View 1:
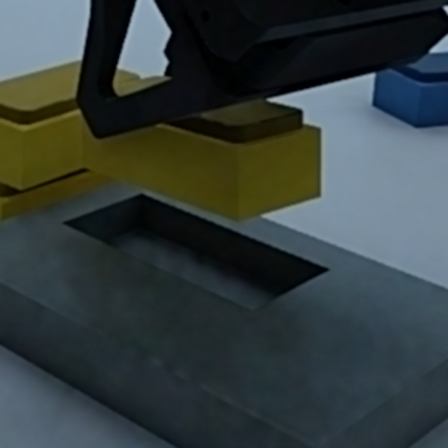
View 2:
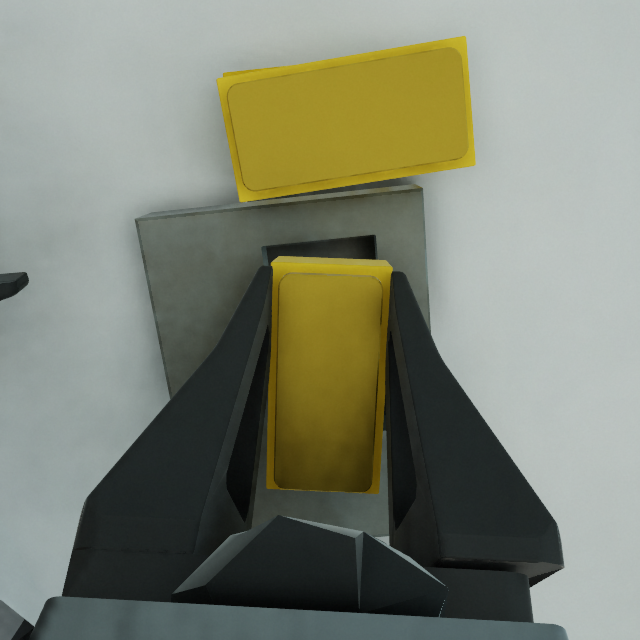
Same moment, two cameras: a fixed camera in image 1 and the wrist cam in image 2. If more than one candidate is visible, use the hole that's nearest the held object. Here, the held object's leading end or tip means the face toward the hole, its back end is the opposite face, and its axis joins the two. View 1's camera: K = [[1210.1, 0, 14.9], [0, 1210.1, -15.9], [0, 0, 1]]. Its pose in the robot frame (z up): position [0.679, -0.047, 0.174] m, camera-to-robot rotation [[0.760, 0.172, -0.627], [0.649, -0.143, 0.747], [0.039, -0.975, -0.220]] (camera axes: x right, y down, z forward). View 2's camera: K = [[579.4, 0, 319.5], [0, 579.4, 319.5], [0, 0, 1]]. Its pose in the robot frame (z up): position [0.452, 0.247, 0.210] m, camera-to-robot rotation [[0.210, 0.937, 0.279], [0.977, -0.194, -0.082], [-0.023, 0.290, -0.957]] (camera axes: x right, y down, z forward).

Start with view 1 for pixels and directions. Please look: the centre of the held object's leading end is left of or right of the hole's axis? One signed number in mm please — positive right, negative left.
-0.1
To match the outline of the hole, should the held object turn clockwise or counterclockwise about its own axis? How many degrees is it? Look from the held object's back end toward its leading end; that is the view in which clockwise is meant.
8° counterclockwise
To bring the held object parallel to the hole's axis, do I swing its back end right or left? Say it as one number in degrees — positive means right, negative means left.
5
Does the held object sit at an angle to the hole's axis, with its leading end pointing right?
Yes
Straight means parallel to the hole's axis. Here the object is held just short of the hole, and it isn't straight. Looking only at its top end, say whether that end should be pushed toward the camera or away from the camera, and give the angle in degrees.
Toward the camera, 4°
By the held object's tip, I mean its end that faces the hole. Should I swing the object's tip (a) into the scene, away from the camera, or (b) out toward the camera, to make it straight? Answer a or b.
a
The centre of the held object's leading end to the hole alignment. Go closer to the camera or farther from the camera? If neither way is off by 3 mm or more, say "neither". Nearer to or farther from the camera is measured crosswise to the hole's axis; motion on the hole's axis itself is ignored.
neither
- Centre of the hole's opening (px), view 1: (191, 245)
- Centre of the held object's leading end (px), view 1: (195, 181)
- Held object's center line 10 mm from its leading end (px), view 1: (195, 146)
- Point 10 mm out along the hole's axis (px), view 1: (193, 212)
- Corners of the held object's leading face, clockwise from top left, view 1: (81, 167), (161, 147), (322, 197), (238, 222)
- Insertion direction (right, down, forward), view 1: [-0.04, 0.97, 0.22]
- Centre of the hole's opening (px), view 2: (329, 342)
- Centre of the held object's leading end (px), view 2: (327, 363)
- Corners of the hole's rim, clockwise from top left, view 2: (261, 246), (375, 234), (391, 430), (287, 438)
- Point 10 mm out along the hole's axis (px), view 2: (328, 352)
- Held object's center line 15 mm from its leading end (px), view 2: (327, 378)
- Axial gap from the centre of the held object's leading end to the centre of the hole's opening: 19.5 mm
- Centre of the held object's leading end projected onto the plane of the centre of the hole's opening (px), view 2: (328, 342)
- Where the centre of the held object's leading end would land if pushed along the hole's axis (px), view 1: (190, 245)
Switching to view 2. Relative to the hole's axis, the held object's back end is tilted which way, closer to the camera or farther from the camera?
Closer
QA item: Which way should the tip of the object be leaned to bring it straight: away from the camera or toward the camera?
The tip should be leaned 6° toward the camera.
